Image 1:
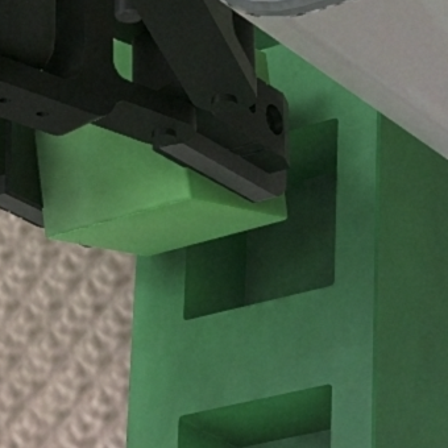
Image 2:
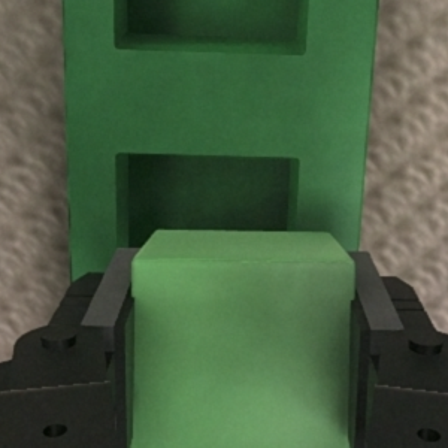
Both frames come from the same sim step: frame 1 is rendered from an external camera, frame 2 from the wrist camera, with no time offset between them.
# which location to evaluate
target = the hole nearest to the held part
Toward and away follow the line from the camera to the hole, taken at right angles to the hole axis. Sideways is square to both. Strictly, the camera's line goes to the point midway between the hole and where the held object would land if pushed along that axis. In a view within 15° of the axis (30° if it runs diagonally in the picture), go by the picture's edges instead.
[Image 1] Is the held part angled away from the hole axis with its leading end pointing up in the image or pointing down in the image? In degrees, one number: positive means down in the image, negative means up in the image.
-11

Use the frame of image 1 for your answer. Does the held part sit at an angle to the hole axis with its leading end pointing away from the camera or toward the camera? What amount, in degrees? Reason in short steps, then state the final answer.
Leading end at (206, 155)
30 mm back along its center line: (122, 135)
If it were straight, that would be at (119, 100)
The difference has a component of 18.2 px toward the camera
At about 3.47 px/mm, that's 18.2 / 3.47 = 5.2 mm
Its rear end leans asin(5.2 / 30) = 10° that way, so its leading end points away from the camera
Answer: Away, 10 deg

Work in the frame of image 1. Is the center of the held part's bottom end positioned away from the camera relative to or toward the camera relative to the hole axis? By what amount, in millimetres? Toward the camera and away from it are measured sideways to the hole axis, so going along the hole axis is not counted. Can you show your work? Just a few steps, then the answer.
Image 1: leading end at (206, 155), hole at (260, 219)
Image 2: leading end at (241, 317), hole at (206, 240)
Let g be the gap along the axis, d the offset away from image 1's camera, and s the offset downward in image 1
s ≈ -5.4 mm
In image 1 it looks 16.6 mm out along the axis: 0.67 g + 0.74 d = 16.6
In image 2 it looks 8.4 mm across the axis (right is positive): 0.81 d + 0.58 s = 8.4
Solving: g = 9.1 mm, d = 14.2 mm
Answer: Away, 14.2 mm
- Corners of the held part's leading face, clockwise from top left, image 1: (126, 93), (267, 50), (289, 219), (146, 257)
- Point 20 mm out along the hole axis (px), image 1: (203, 184)
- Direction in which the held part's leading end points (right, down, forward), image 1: [0.61, 0.11, 0.79]
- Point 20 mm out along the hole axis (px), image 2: (203, 282)
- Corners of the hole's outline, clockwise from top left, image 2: (115, 152), (299, 157), (290, 322), (117, 319)
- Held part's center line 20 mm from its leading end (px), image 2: (241, 343)
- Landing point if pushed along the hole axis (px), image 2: (240, 297)
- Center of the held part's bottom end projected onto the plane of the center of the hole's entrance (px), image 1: (231, 171)
